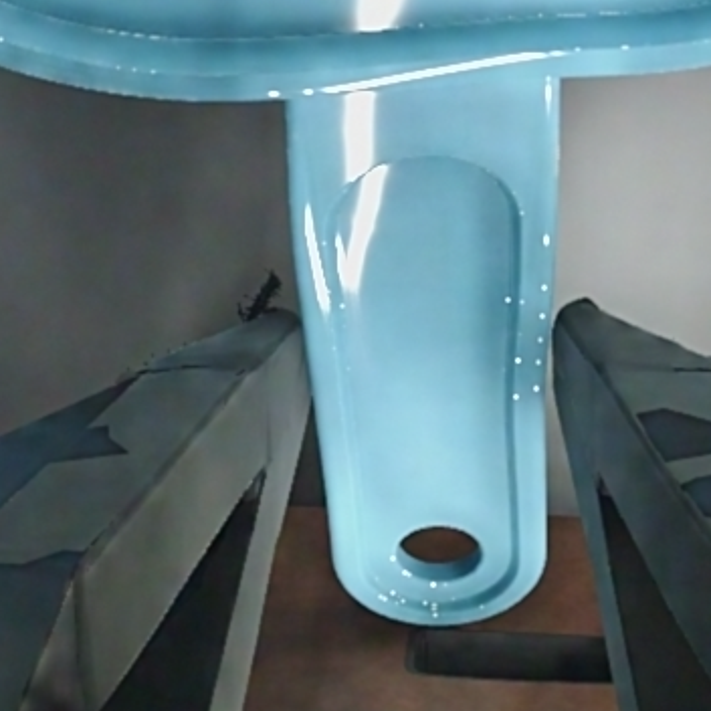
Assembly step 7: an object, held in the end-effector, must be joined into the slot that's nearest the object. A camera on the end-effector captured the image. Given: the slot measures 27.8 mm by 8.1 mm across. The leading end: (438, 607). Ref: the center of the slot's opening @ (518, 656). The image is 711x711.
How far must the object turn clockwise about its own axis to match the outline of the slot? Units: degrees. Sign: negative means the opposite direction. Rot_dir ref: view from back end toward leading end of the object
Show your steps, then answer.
Across its leading end, its midline runs from (392, 607) to (484, 607)
Matched to the slot, that would run from (393, 605) to (484, 610)
So it's rolled about 4° counterclockwise
So: 4
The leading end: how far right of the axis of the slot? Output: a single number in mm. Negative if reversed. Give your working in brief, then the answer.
Leading end at (438, 607), slot at (518, 656)
Gap along the axis ≈ 5.8 mm
Pushed straight in, it lands at (439, 637)
Its miss has a component of 78.9 px left
Scale that way ≈ 7.47 px/mm
Offset = 78.9 / 7.47 = 10.6 mm
So: -10.6
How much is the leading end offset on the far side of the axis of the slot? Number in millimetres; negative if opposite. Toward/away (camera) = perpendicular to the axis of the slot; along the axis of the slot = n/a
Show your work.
Leading end at (438, 607), slot at (518, 656)
Gap along the axis ≈ 5.8 mm
Pushed straight in, it lands at (439, 637)
Its miss has a component of 18.7 px farther from the camera
Scale that way ≈ 5.66 px/mm
Offset = 18.7 / 5.66 = 3.3 mm
So: 3.3
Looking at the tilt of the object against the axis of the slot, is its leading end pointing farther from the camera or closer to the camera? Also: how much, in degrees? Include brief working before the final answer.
Leading end at (438, 607)
50 mm back along its center line: (434, 336)
If it were straight, that would be at (429, 295)
The difference has a component of 37.1 px closer to the camera
At about 5.19 px/mm, that's 37.1 / 5.19 = 7.1 mm
Its back end leans asin(7.1 / 50) = 8° that way, so its leading end points farther from the camera
So: Farther, 8 degrees
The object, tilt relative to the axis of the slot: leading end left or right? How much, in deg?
Left, 1 degree
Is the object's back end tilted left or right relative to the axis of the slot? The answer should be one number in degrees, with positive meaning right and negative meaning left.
1
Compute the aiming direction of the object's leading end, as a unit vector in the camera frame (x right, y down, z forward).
[0.02, 0.72, 0.70]
